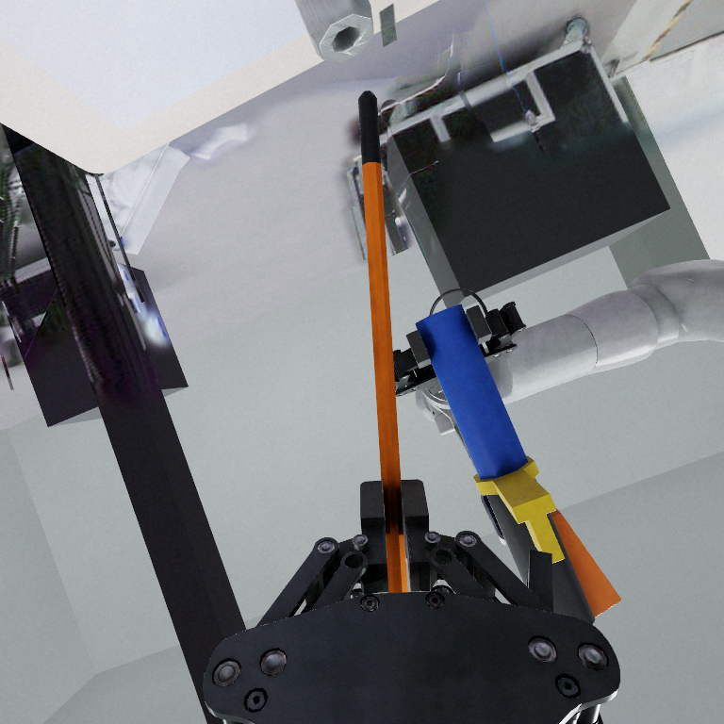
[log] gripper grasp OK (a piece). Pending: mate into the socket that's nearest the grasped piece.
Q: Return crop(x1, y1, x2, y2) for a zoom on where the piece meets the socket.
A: crop(260, 0, 450, 190)
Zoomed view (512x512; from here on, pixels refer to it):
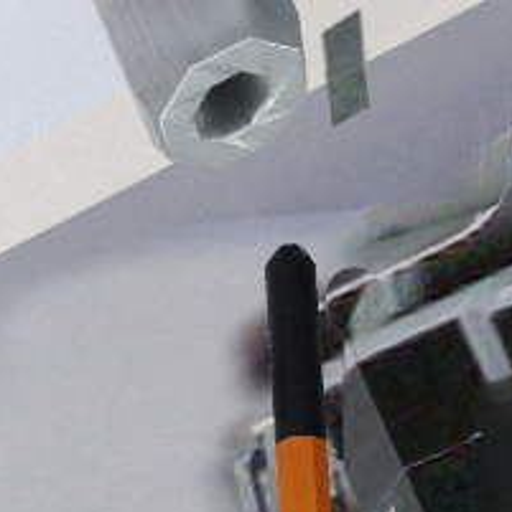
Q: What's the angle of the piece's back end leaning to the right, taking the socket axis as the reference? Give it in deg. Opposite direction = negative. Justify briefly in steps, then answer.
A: Leading end at (288, 251)
20 mm back along its center line: (297, 393)
If it were straight, that would be at (344, 381)
The difference has a component of 47.7 px to the left
At about 7.51 px/mm, that's 47.7 / 7.51 = 6.4 mm
Its back end leans asin(6.4 / 20) = 19° that way, so its leading end points to the right
=> -19
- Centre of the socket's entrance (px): (234, 107)
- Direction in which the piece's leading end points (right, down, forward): [-0.06, -1.00, 0.04]
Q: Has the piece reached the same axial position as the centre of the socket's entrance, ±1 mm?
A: No
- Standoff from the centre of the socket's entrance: 22.0 mm
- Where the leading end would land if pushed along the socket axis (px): (228, 110)
